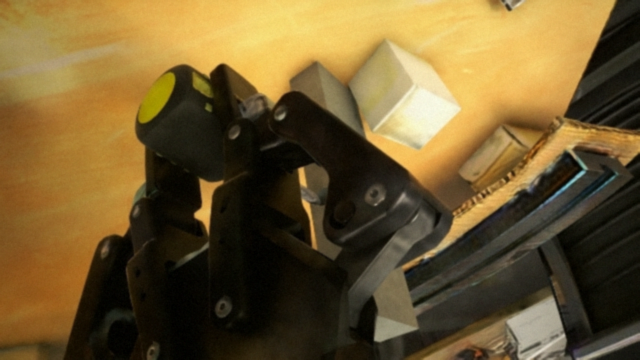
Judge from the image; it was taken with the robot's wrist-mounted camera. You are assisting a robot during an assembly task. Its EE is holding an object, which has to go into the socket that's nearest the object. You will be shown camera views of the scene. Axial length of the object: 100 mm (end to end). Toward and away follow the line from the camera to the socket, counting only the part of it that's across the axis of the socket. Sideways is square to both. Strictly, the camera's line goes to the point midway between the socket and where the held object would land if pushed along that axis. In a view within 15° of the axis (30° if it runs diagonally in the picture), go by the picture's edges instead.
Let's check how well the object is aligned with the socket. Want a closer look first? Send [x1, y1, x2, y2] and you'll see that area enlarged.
[280, 140, 380, 240]
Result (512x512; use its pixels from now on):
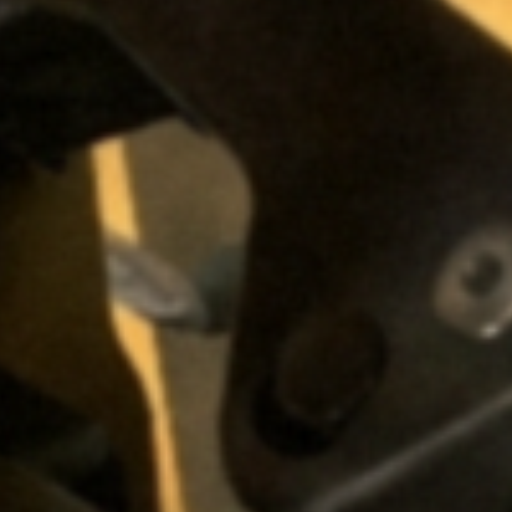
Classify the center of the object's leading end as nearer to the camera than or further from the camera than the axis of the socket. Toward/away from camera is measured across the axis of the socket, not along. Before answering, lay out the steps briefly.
Leading end at [203, 323], socket at [222, 289]
Gap along the axis ≈ 2.6 mm
Pushed straight in, it lands at [219, 331]
Its miss has a component of 18.4 px nearer to the camera
Scale that way ≈ 7.22 px/mm
Offset = 18.4 / 7.22 = 2.5 mm
Final answer: nearer
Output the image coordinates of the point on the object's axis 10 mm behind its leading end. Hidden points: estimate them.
[140, 282]
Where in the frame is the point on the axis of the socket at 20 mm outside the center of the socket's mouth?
[97, 216]
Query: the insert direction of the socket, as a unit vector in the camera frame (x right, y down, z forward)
[0.60, 0.37, 0.71]
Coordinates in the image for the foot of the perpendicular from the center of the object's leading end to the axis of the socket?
[206, 280]
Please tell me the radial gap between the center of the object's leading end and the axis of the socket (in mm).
4.6 mm
